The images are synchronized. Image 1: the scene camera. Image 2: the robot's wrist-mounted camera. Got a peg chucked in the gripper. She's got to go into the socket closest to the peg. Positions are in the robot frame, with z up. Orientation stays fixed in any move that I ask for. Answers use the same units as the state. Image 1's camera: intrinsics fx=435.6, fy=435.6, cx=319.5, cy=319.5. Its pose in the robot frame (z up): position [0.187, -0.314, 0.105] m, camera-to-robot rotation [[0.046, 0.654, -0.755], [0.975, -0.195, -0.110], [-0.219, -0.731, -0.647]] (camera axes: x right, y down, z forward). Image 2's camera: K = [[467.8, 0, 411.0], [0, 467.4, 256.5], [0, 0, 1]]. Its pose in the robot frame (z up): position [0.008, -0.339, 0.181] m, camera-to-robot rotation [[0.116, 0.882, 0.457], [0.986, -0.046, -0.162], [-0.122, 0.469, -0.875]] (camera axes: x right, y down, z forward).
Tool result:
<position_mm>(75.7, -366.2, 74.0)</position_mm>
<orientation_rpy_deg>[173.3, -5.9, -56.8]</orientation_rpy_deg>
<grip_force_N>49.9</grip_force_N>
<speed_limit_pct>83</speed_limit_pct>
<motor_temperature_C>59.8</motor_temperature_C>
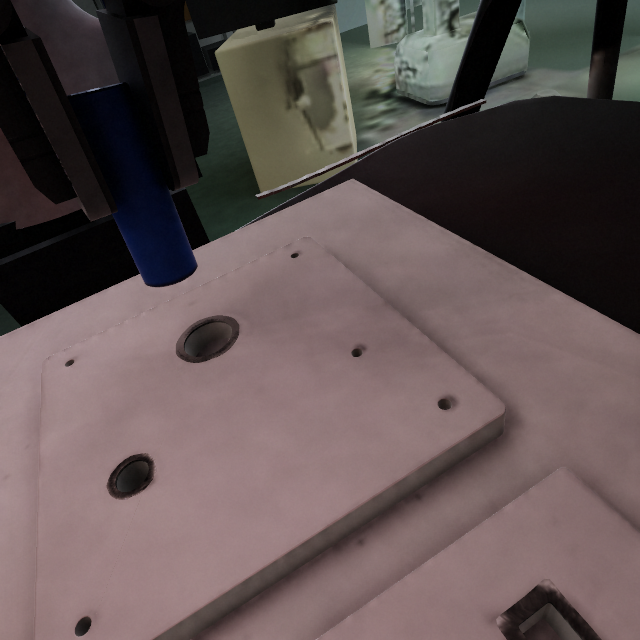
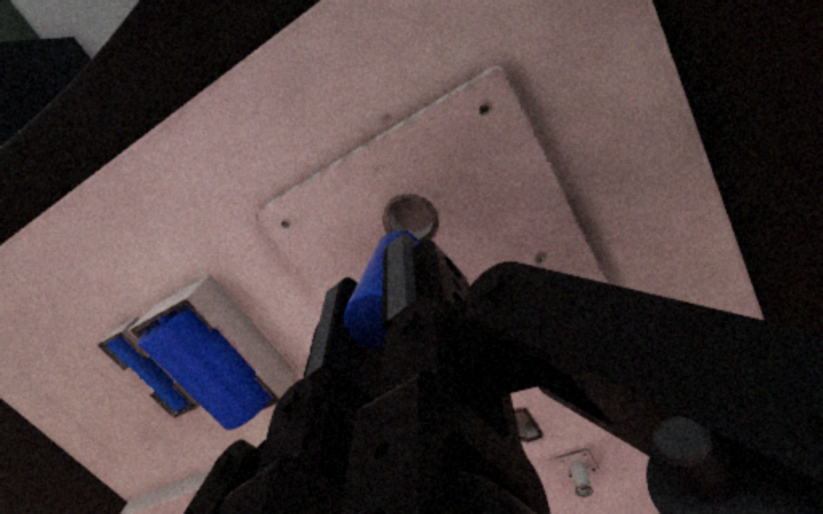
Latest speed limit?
83%
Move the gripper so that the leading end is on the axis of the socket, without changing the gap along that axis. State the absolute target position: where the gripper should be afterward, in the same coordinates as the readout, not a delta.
(75.9, -365.8, 74.0)
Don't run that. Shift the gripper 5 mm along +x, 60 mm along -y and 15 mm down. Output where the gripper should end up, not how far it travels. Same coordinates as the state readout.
(80.7, -426.2, 59.0)
